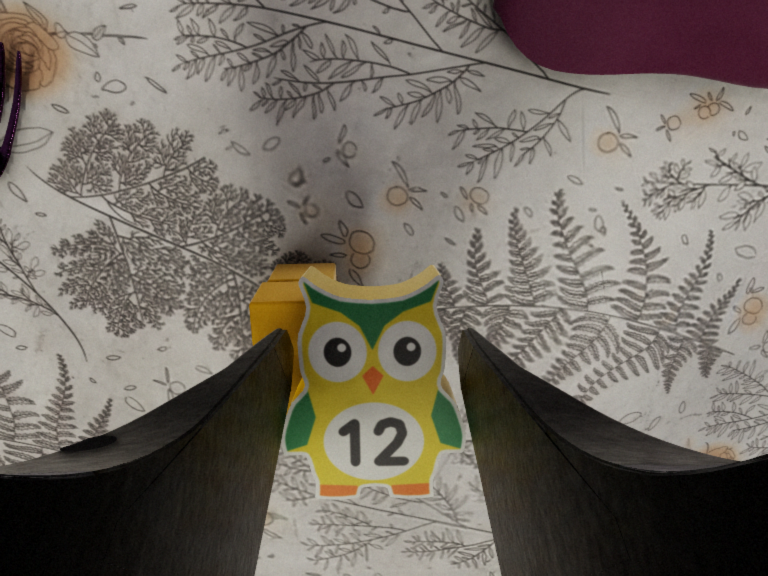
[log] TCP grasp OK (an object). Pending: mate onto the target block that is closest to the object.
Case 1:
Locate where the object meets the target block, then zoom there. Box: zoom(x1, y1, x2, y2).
zoom(130, 146, 560, 576)
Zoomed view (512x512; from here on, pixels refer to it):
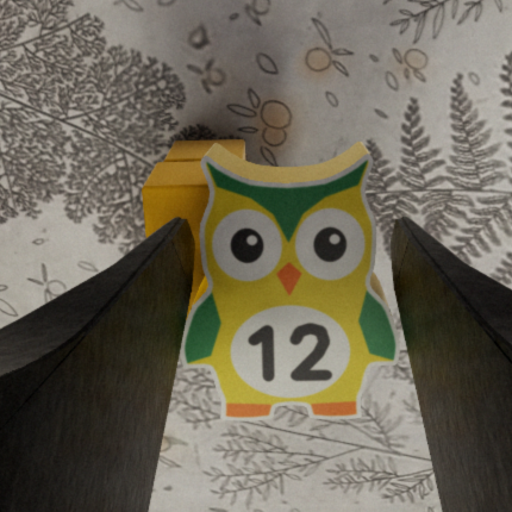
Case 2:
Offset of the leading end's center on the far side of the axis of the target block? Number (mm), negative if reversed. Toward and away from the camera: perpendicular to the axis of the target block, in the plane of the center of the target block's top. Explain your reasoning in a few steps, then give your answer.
Leading end at [290, 266], target block at [195, 268]
Gap along the axis ≈ 7.1 mm
Pushed straight on, it lands at [288, 255]
Its miss has a component of 18.1 px closer to the camera
Scale that way ≈ 3.17 px/mm
Offset = 18.1 / 3.17 = 5.7 mm
Answer: -5.7
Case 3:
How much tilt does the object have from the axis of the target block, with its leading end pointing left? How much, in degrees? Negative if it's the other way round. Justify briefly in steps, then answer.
Leading end at [290, 266]
10 mm back along its center line: [289, 280]
If it were straight, that would be at [291, 283]
The difference has a component of 2.5 px left
At about 3.83 px/mm, that's 2.5 / 3.83 = 0.7 mm
Its tail end leans asin(0.7 / 10) = 4° that way, so its leading end points right
Answer: -4
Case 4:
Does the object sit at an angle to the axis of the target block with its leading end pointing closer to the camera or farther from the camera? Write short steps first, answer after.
If it were straight, the object would be seen about 26° from end-on
It's seen about 21° from end-on
Its tail end leans 26 - 21 = 5° closer to the camera, so its leading end points farther from the camera
Answer: farther
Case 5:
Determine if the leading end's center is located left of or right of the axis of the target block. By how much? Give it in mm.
right, 26.5 mm
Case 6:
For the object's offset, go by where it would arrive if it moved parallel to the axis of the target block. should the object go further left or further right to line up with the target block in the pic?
further left
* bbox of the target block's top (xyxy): [139, 182, 246, 347]
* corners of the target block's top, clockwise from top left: [139, 185], [238, 182], [246, 342], [154, 347]
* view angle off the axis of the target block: 27 degrees
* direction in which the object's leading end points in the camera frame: [-0.01, -0.21, 0.98]
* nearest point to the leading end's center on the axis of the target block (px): [192, 279]
